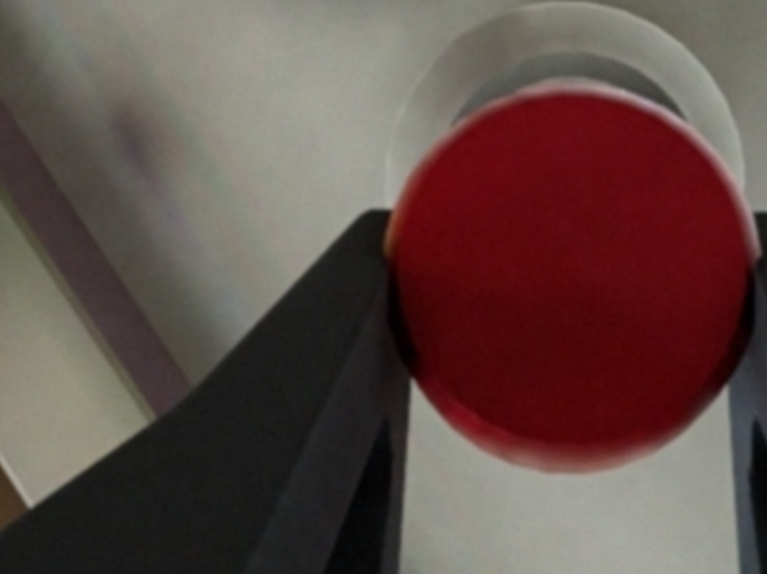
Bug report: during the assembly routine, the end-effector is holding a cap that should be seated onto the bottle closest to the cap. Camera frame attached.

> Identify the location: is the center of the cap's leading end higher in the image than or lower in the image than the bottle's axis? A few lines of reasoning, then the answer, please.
Leading end at (570, 293), bottle at (570, 185)
Gap along the axis ≈ 9.5 mm
Pushed straight on, it lands at (569, 283)
Its miss has a component of 97.9 px down in the image
Scale that way ≈ 12.88 px/mm
Offset = 97.9 / 12.88 = 7.6 mm
So: lower

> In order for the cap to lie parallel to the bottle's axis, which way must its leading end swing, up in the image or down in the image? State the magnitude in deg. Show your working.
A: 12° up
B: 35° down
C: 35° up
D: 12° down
Leading end at (570, 293)
10 mm back along its center line: (571, 273)
If it were straight, that would be at (572, 305)
The difference has a component of 31.2 px up in the image
At about 15.33 px/mm, that's 31.2 / 15.33 = 2.0 mm
Its rear end leans asin(2.0 / 10) = 12° that way, so its leading end points down in the image
So: A

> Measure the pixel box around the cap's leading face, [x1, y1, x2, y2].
[397, 124, 744, 474]

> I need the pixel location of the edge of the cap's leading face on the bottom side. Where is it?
(570, 475)

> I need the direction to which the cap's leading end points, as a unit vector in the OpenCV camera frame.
[-0.02, 0.31, 0.95]

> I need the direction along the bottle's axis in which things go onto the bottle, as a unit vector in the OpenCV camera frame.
[-0.02, 0.11, 0.99]

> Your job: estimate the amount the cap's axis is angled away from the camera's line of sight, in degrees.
7
